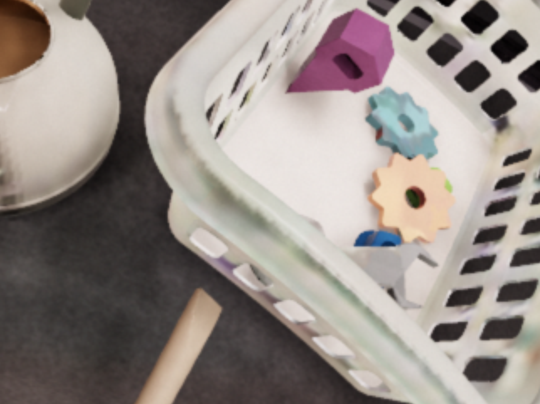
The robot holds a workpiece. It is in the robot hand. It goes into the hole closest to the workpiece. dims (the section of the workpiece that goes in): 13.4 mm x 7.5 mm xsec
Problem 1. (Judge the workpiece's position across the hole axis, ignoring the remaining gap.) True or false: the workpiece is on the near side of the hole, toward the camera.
True
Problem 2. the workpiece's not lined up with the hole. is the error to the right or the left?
to the left
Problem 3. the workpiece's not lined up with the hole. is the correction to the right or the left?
to the right
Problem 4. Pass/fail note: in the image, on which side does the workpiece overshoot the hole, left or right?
Left
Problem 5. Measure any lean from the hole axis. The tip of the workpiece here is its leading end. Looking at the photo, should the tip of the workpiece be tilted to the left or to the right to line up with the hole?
To the right.
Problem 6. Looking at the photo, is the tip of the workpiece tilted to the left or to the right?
To the left.
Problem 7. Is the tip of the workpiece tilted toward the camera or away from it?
away
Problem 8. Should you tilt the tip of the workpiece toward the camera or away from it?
toward
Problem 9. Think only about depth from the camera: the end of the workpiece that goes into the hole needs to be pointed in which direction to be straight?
Toward the camera
